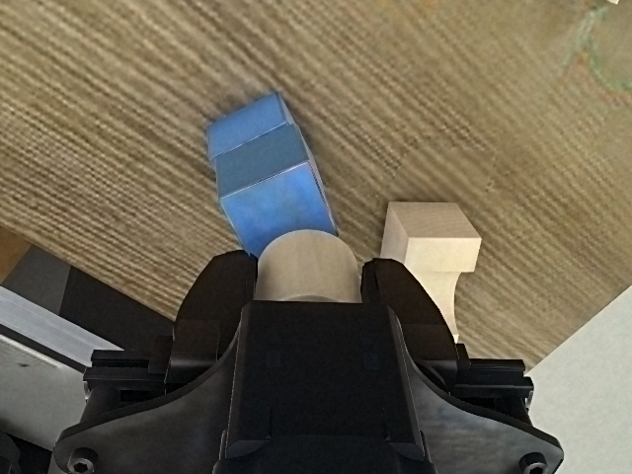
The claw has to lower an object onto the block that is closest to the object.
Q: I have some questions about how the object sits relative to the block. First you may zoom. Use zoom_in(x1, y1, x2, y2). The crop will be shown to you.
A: zoom_in(130, 110, 430, 410)
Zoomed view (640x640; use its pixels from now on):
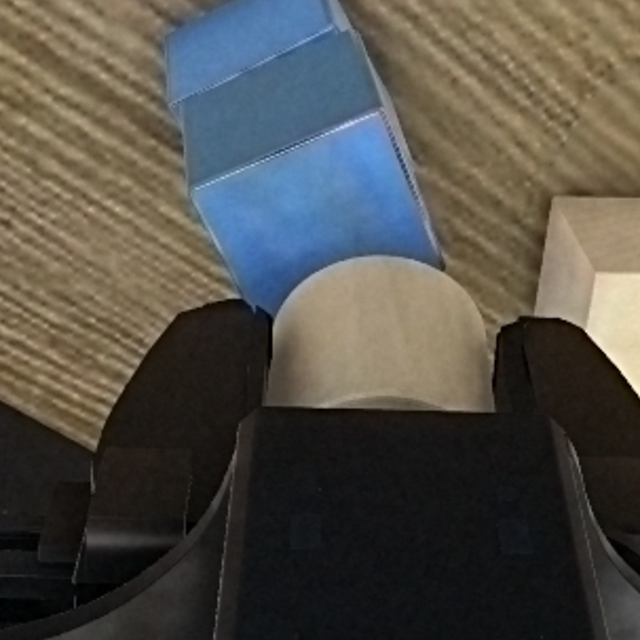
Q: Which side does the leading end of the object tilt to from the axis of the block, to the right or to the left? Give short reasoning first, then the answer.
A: Leading end at [378, 344]
10 mm back along its center line: [379, 388]
If it were straight, that would be at [389, 386]
The difference has a component of 10.0 px to the left
At about 7.63 px/mm, that's 10.0 / 7.63 = 1.3 mm
Its tail end leans asin(1.3 / 10) = 7° that way, so its leading end points to the right
So: Right
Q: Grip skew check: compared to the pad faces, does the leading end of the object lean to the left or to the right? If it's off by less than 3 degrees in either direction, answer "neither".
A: neither
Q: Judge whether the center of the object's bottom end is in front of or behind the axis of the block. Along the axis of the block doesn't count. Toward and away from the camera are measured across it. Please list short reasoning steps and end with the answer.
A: Leading end at [378, 344], block at [322, 231]
Gap along the axis ≈ 16.7 mm
Pushed straight on, it lands at [362, 280]
Its miss has a component of 56.7 px away from the viewer
Scale that way ≈ 5.9 px/mm
Offset = 56.7 / 5.9 = 9.6 mm
So: Behind
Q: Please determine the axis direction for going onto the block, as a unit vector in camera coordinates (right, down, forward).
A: [-0.15, -0.52, 0.84]
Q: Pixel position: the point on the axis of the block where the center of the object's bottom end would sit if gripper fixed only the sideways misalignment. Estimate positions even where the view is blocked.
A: [336, 293]
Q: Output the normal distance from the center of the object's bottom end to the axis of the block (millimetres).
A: 10.4
